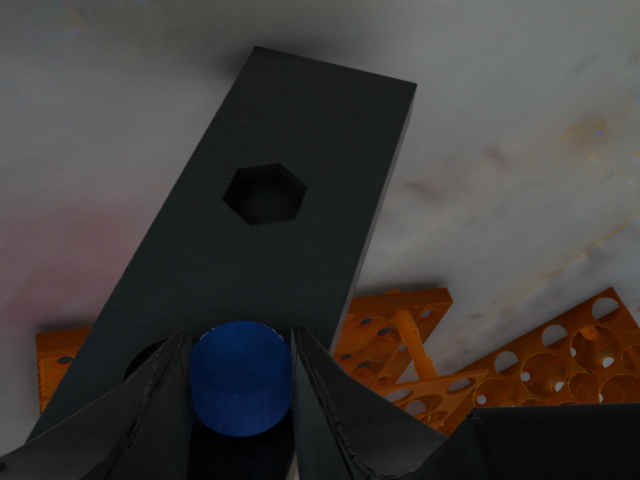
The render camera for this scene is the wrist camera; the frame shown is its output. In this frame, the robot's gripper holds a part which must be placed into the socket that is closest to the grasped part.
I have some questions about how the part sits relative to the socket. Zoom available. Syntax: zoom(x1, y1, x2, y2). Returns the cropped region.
zoom(0, 90, 390, 480)
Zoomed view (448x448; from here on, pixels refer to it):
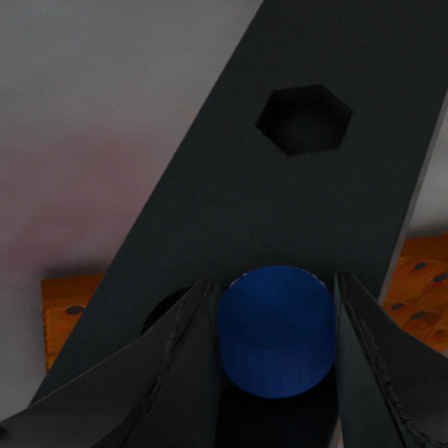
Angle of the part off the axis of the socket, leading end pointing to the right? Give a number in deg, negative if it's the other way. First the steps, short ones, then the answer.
Leading end at [278, 347]
10 mm back along its center line: [276, 314]
If it were straight, that would be at [276, 323]
The difference has a component of 1.7 px to the right
At about 5.7 px/mm, that's 1.7 / 5.7 = 0.3 mm
Its back end leans asin(0.3 / 10) = 2° that way, so its leading end points to the left
So: -2
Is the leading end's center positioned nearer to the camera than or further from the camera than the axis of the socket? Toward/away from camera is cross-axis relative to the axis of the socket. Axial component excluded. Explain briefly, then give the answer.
Leading end at [278, 347], socket at [202, 338]
Gap along the axis ≈ 4.4 mm
Pushed straight in, it lands at [279, 357]
Its miss has a component of 35.7 px nearer to the camera
Scale that way ≈ 4.8 px/mm
Offset = 35.7 / 4.8 = 7.4 mm
So: nearer
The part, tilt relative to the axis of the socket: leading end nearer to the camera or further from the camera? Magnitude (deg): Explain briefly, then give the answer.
If it were straight, the part would be seen about 25° from end-on
It's seen about 36° from end-on
Its back end leans 36 - 25 = 11° further from the camera, so its leading end points nearer to the camera
So: 11 deg nearer
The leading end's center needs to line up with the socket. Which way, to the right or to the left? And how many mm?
13.7 mm left
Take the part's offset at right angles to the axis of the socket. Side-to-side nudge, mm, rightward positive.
-13.7 mm
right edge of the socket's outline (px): [263, 324]
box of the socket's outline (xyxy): [139, 283, 263, 397]
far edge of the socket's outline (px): [193, 285]
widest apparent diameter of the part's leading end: 116 px
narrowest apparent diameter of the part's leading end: 95 px
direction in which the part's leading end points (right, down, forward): [-0.03, 0.74, 0.67]
